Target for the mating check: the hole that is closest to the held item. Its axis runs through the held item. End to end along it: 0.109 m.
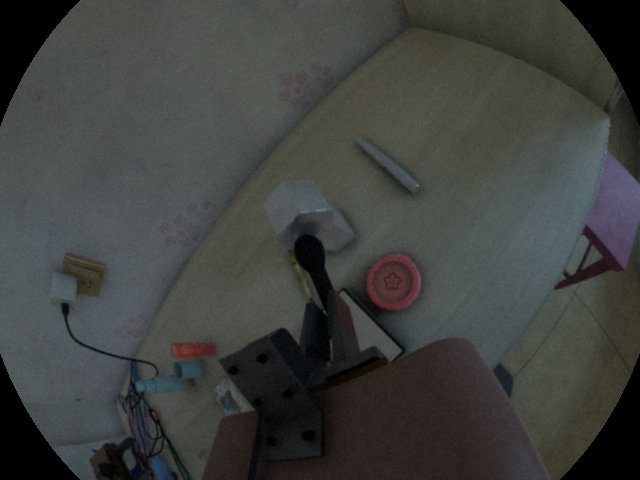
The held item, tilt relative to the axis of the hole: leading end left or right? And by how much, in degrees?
right, 5 deg
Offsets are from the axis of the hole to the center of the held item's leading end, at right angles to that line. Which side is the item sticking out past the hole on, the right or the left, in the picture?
left
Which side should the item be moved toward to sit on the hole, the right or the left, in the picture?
right
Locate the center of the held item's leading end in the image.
(302, 236)
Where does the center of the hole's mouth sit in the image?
(307, 231)
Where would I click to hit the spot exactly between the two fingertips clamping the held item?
(327, 306)
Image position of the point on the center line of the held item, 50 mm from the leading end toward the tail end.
(322, 283)
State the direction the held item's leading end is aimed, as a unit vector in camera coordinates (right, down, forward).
[-0.35, -0.78, 0.52]
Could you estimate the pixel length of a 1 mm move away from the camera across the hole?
0.6
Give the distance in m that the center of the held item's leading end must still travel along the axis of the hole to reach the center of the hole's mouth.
0.003 m
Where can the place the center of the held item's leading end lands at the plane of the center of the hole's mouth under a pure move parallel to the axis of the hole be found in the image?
(301, 234)
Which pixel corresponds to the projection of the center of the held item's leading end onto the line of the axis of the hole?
(308, 233)
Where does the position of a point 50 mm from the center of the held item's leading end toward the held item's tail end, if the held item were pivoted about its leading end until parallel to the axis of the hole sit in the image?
(327, 282)
